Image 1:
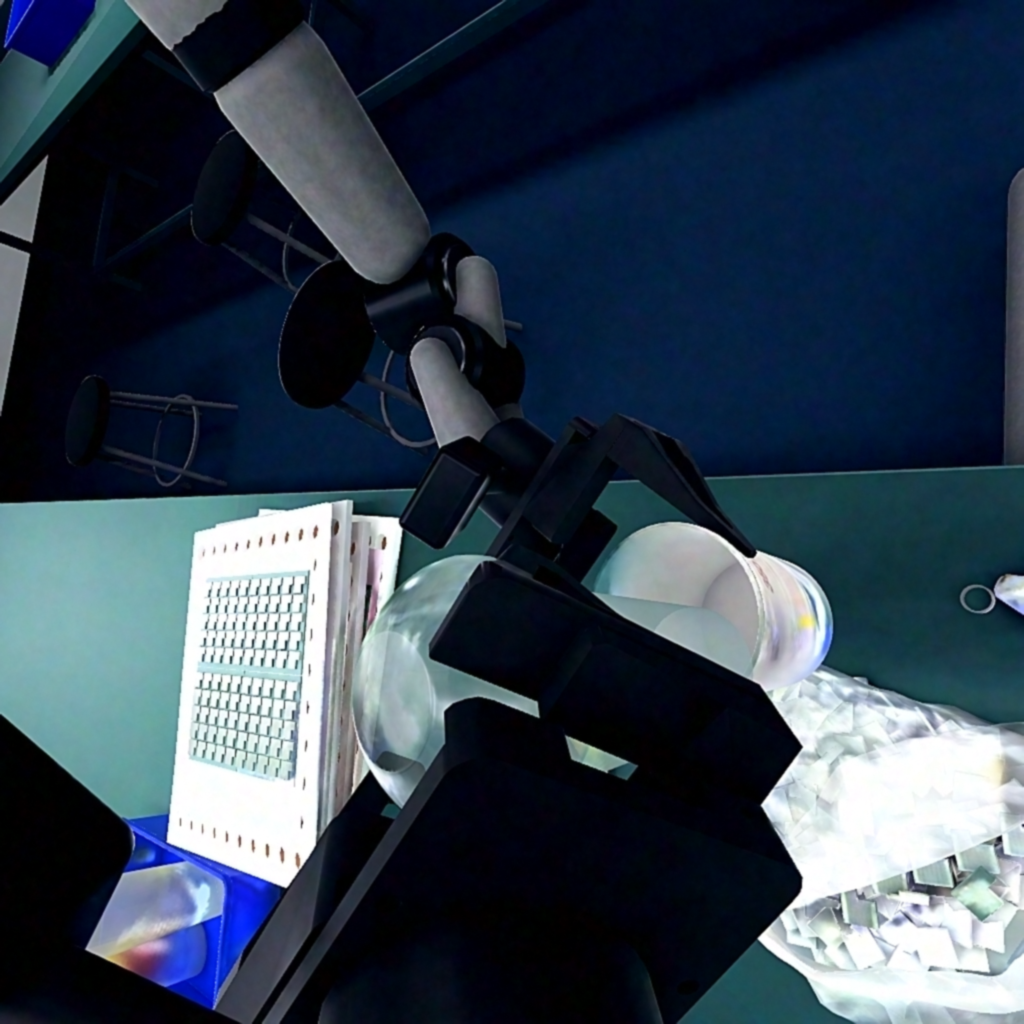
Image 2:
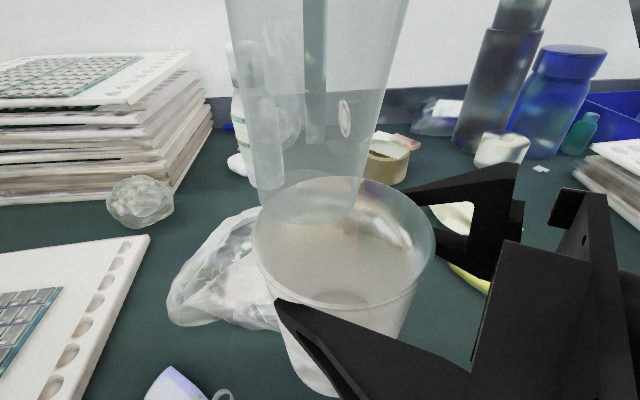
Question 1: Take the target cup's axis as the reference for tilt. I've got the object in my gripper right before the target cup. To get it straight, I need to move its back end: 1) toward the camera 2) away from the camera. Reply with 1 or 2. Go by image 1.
1
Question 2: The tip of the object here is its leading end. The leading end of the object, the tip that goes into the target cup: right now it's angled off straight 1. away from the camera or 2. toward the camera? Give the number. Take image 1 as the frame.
2
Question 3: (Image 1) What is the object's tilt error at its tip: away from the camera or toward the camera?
The tip is off by 6° toward the camera.
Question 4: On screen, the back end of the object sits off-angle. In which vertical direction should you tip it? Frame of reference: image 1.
Up
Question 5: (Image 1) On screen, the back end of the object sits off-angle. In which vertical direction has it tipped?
Down
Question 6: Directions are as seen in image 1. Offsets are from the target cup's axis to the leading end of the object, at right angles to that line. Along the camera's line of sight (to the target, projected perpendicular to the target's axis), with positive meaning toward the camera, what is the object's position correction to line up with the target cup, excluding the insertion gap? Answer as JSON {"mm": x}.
{"mm": -14.8}
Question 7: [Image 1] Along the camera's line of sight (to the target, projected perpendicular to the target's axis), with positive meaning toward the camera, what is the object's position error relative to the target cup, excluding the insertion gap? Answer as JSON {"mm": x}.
{"mm": 14.8}
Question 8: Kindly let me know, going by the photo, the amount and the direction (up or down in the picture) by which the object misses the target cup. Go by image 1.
Down, 22.4 mm
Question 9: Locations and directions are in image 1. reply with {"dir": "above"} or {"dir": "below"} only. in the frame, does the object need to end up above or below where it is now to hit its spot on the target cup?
{"dir": "above"}
